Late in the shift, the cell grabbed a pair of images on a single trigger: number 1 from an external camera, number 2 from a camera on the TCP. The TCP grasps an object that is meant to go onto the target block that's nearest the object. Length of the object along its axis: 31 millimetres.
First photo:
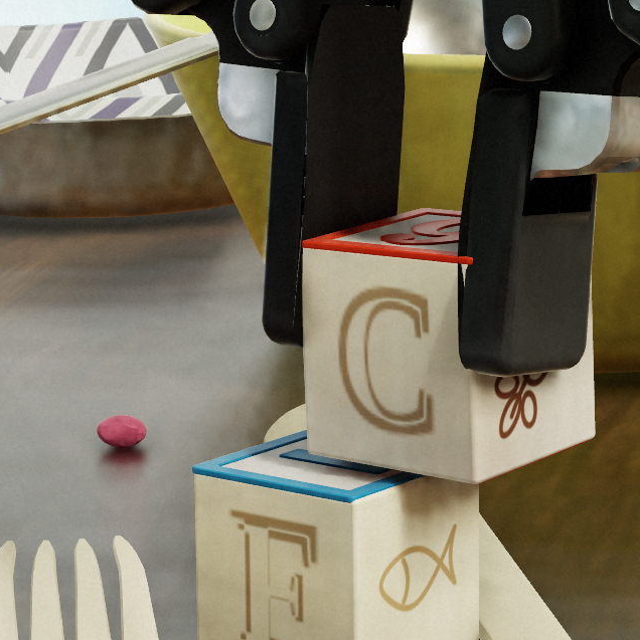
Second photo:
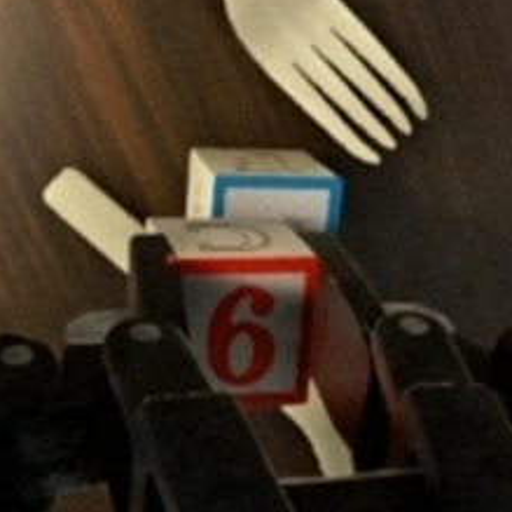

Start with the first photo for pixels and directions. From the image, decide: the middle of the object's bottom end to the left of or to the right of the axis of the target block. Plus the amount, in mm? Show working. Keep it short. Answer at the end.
Leading end at (451, 447), target block at (334, 459)
Gap along the axis ≈ 1.7 mm
Pushed straight on, it lands at (451, 459)
Its miss has a component of 117.2 px to the right
Scale that way ≈ 7.23 px/mm
Offset = 117.2 / 7.23 = 16.2 mm
=> 16.2 mm right

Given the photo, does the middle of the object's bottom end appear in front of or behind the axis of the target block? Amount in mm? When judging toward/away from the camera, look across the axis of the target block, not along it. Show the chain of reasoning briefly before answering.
The first photo: leading end at (451, 447), target block at (334, 459)
The second photo: leading end at (211, 284), target block at (273, 240)
Let g be the gap along the axis, d the offset away from the first photo's camera, and s the offset to the right in the first photo
s ≈ 16.2 mm
In the first photo it looks 1.4 mm out along the axis: 0.96 g + 0.26 d = 1.4
In the second photo it looks -1.6 mm out along the axis: 0.35 g + 0.93 d - 0.1 s = -1.6
Solving: g = 1.6 mm, d = -0.6 mm
=> 0.6 mm in front

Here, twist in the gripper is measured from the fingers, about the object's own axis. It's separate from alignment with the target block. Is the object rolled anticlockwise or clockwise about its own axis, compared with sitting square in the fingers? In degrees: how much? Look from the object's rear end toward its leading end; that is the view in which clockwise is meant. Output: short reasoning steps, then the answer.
Across its leading end, its midline runs from (368, 432) to (538, 462)
Square in the fingers, that would run from (368, 432) to (538, 462)
So it's rolled about 0°
=> 0°

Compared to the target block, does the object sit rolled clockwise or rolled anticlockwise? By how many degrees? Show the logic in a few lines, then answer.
Across its leading end, its midline runs from (368, 432) to (538, 462)
Matched to the target block, that would run from (369, 432) to (538, 462)
So it's rolled about 1° anticlockwise
=> 1° anticlockwise
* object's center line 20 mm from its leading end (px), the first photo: (450, 306)
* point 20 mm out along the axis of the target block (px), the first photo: (331, 319)
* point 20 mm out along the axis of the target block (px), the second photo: (296, 268)
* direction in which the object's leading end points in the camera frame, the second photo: [0.00, -0.22, 0.98]
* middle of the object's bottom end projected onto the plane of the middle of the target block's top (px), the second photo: (210, 281)

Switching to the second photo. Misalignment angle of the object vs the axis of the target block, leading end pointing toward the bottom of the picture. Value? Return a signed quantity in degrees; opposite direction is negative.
0

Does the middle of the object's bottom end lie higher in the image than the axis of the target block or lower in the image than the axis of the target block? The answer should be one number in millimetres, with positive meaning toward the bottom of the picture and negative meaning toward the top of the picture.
8.9

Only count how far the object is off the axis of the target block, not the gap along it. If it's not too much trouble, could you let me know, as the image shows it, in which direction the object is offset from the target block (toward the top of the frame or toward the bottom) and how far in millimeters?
Toward the bottom of the frame, 8.9 mm
